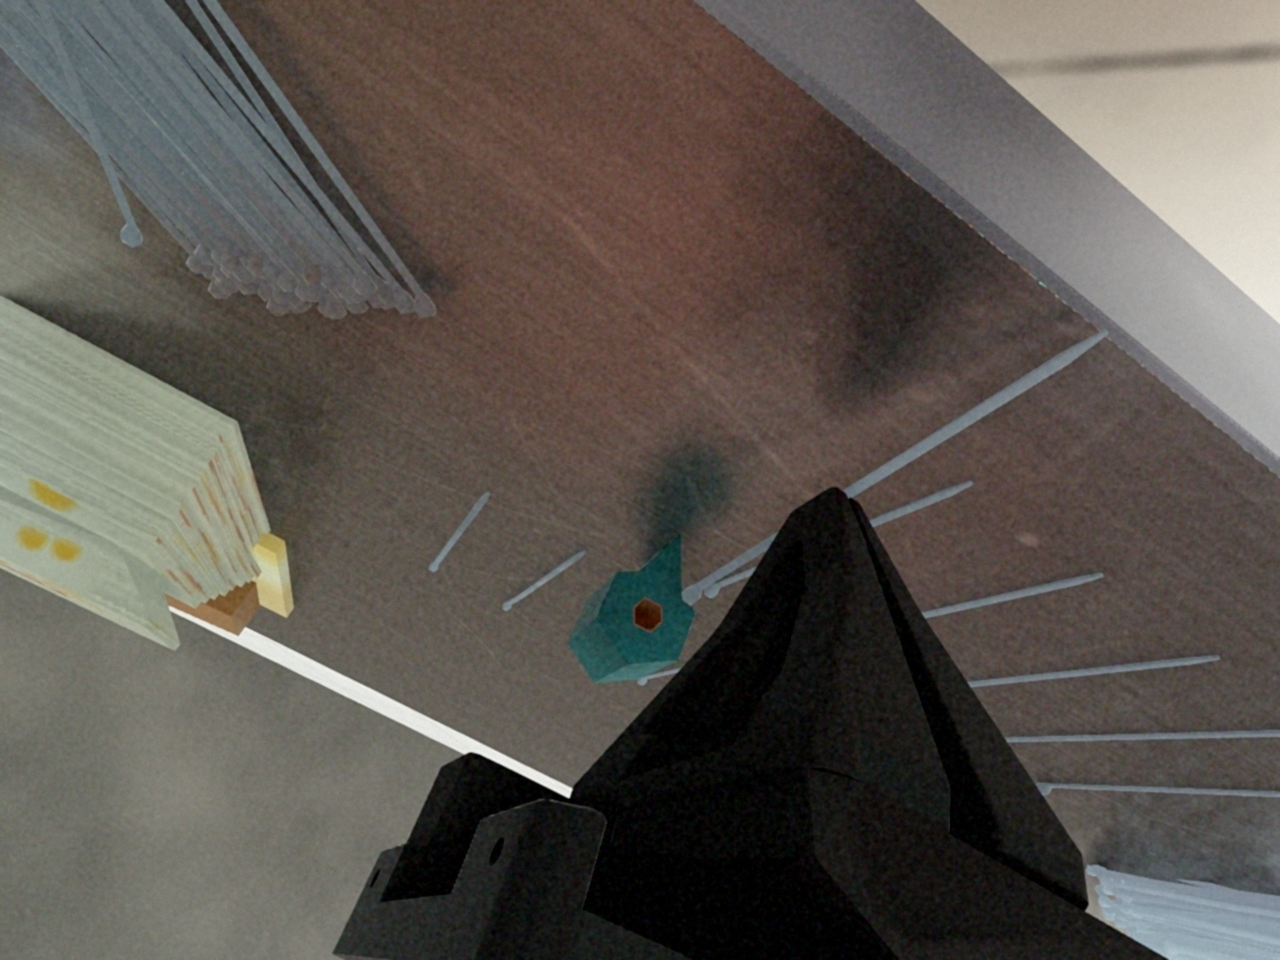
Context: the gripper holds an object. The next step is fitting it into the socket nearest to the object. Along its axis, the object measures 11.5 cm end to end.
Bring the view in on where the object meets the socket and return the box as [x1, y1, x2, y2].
[600, 540, 770, 710]
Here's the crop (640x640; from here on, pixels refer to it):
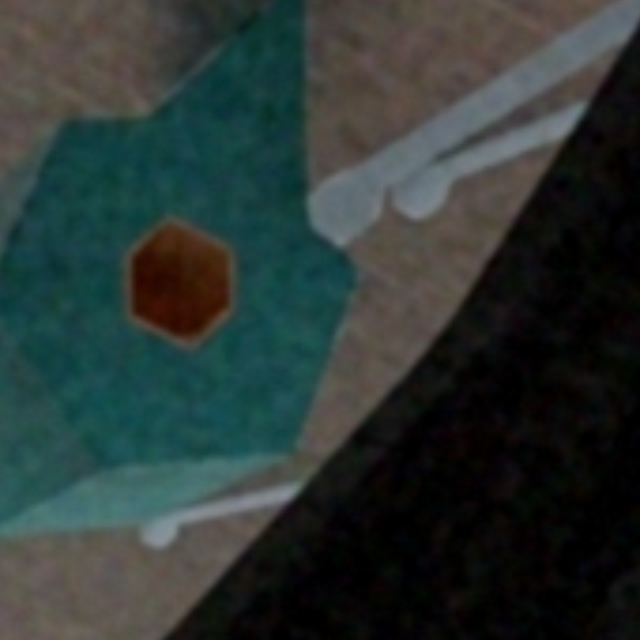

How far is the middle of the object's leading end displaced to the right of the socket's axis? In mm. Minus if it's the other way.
2.6

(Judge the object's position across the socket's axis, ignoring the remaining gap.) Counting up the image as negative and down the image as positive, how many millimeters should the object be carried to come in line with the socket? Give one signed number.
-0.7 mm

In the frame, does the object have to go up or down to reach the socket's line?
It has to go up in the frame.

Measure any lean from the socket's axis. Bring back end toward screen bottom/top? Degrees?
Toward screen bottom, 8°

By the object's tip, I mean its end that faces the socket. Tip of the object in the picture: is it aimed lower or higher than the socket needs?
lower

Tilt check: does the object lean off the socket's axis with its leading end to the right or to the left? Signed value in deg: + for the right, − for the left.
-13

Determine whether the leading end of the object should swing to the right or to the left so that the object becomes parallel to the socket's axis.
right
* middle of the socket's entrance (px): [180, 282]
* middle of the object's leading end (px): [322, 220]
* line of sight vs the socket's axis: 24 deg
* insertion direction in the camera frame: [-0.32, 0.40, 0.86]
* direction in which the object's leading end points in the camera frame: [-0.52, 0.48, 0.71]
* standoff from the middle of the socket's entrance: 23.7 mm
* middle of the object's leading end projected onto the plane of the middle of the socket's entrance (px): [211, 293]
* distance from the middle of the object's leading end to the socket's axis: 2.7 mm
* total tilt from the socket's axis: 15 deg
